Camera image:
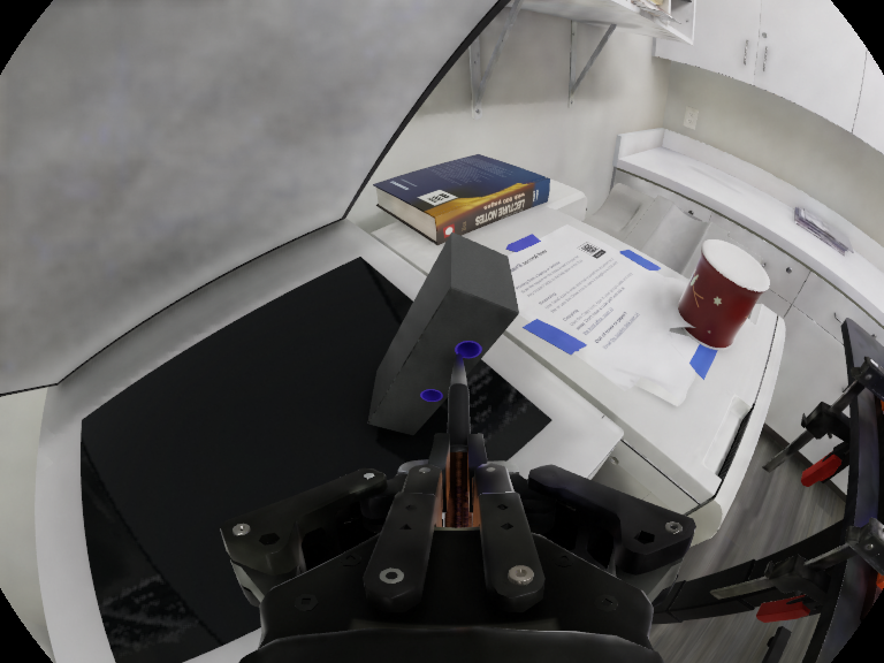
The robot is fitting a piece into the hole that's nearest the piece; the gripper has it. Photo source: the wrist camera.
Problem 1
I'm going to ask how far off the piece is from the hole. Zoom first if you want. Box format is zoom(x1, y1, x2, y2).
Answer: zoom(410, 310, 530, 430)
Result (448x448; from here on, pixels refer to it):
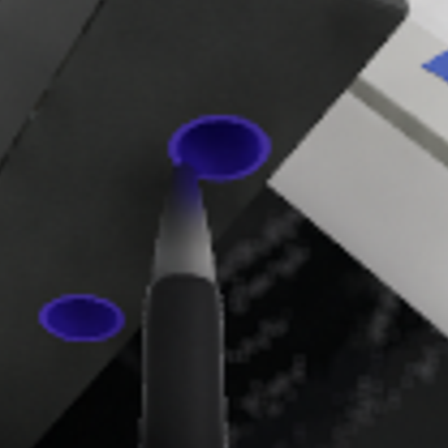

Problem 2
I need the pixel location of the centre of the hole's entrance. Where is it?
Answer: [219, 148]

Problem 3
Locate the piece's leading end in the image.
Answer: [183, 169]

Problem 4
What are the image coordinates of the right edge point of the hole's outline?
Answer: [262, 148]

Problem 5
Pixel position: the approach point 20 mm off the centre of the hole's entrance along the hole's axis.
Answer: [222, 260]

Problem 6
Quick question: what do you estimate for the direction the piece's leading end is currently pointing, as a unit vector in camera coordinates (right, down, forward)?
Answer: [0.02, -0.83, 0.56]

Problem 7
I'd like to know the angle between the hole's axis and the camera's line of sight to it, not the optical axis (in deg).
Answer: 49

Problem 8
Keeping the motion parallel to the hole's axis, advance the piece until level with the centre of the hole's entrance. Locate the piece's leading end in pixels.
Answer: [183, 157]

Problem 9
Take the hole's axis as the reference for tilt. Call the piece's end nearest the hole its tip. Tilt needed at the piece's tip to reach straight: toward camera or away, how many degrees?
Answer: Away, 10°

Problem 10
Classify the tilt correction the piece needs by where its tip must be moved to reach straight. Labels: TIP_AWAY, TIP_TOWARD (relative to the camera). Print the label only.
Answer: TIP_AWAY

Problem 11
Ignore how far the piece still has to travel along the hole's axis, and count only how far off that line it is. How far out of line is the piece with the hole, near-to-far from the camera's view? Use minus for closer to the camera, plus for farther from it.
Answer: +1.8 mm

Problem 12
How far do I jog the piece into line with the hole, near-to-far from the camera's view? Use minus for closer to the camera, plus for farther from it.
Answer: -1.8 mm

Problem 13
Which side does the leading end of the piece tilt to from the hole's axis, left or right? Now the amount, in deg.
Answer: 0°
